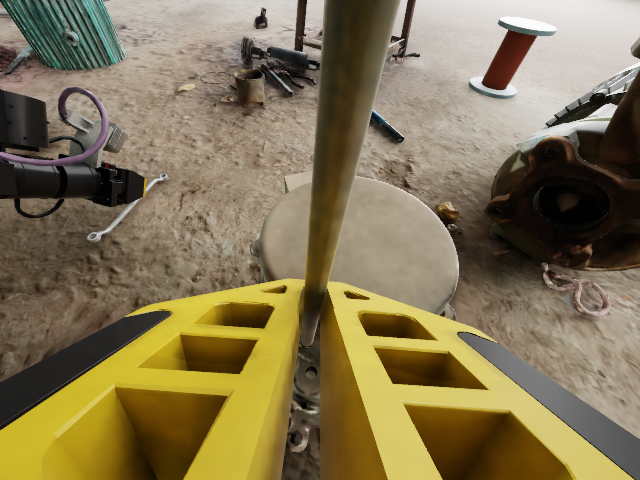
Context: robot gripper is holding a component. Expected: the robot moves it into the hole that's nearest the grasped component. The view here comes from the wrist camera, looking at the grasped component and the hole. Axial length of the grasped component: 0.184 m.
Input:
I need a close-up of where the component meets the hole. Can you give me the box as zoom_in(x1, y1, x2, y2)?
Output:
zoom_in(270, 290, 370, 390)
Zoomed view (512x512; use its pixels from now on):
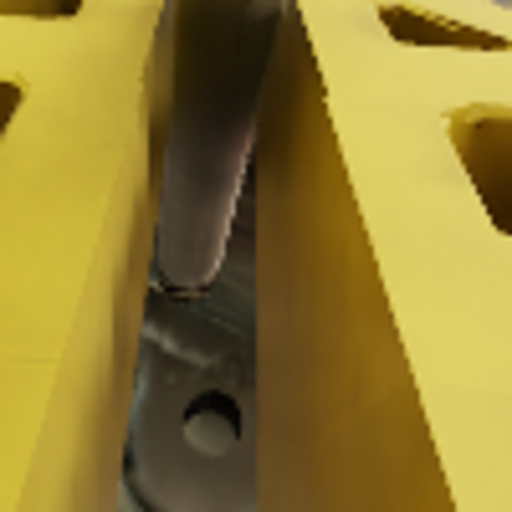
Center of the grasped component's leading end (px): (186, 274)
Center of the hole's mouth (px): (212, 423)
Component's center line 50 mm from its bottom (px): (215, 95)
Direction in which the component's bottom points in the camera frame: [-0.08, 0.55, 0.83]
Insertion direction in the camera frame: [-0.07, 0.62, 0.78]
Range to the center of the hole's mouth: 14.5 cm
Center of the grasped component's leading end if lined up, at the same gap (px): (223, 371)
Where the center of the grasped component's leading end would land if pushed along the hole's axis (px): (180, 336)

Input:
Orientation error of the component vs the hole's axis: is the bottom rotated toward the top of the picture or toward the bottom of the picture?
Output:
Up

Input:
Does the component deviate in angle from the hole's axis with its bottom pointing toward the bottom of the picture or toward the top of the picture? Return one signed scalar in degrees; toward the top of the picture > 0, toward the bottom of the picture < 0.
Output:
5

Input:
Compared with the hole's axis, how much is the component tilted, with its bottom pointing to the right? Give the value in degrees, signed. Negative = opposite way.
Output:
-1

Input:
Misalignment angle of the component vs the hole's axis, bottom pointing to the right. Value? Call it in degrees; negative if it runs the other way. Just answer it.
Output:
-1

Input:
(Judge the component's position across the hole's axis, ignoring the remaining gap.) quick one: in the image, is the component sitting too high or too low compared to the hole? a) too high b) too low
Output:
a

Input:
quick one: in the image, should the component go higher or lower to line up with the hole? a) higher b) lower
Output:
b
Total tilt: 5 deg
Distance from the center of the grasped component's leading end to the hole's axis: 8.7 mm
